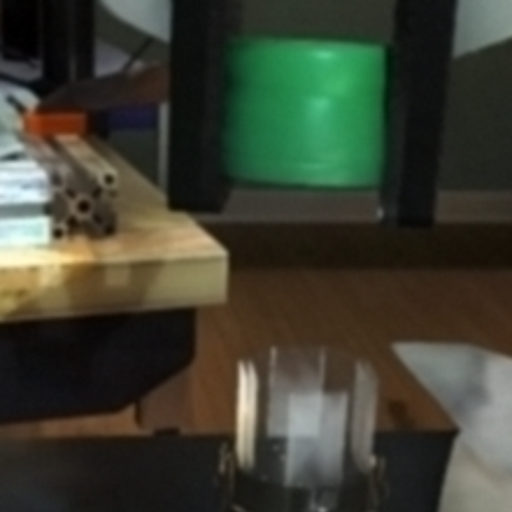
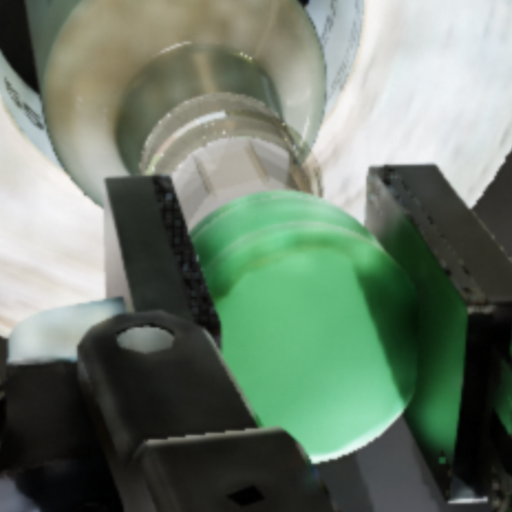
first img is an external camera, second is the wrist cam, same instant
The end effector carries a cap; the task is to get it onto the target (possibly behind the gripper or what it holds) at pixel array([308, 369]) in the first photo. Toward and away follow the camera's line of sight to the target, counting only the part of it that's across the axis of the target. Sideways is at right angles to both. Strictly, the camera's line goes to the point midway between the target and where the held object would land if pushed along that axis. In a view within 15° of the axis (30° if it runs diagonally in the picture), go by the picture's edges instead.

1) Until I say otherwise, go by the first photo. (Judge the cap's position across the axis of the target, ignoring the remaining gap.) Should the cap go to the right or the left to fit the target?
It should go to the right.
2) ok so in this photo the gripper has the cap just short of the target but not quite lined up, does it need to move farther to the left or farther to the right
farther to the right
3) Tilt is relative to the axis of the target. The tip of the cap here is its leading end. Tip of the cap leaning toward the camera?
Yes
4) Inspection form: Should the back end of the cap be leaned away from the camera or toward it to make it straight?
The back end should be leaned 6° toward the camera.
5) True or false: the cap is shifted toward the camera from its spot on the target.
False
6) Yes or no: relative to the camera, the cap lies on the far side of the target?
Yes
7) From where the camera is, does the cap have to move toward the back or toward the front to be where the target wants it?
front
